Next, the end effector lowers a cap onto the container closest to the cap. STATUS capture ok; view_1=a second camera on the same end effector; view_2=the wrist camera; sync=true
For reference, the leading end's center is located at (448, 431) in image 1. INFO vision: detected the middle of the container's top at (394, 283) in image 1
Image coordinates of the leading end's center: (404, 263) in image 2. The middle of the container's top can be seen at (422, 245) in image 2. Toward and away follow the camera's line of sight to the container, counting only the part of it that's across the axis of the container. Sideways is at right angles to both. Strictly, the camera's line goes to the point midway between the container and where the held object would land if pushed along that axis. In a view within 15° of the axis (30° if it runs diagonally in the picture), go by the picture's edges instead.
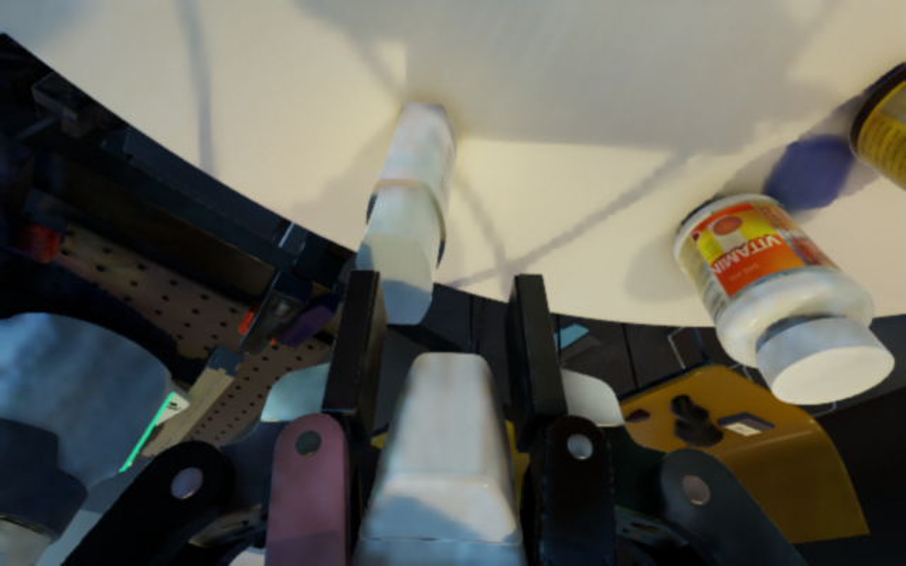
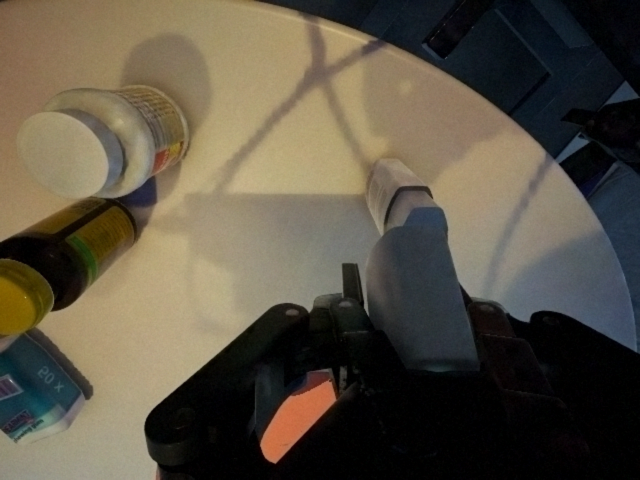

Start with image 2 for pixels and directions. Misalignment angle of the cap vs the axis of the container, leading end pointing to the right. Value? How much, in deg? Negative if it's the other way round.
15

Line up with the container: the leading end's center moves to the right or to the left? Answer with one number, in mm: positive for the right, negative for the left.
10

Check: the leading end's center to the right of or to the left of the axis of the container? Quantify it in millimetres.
10 mm left

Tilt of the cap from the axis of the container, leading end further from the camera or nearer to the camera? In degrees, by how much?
24° nearer

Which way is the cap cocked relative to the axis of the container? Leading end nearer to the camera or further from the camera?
Nearer

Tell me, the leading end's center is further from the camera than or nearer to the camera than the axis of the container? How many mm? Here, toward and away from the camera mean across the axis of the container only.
21 mm nearer

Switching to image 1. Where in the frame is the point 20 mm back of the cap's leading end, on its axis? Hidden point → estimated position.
(445, 488)

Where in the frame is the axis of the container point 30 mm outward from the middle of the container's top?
(377, 360)

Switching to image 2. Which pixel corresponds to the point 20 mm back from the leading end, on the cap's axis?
(413, 313)

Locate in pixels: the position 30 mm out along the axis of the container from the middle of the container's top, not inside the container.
(442, 276)

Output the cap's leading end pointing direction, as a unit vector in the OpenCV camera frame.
[-0.01, -0.80, 0.60]

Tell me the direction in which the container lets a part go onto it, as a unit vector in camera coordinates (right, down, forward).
[-0.02, -0.42, 0.91]

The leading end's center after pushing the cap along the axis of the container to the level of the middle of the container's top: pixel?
(384, 221)

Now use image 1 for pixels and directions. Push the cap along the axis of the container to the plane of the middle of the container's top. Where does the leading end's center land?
(456, 314)

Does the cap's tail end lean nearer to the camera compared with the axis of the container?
Yes

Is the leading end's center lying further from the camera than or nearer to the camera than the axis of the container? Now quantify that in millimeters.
10 mm further
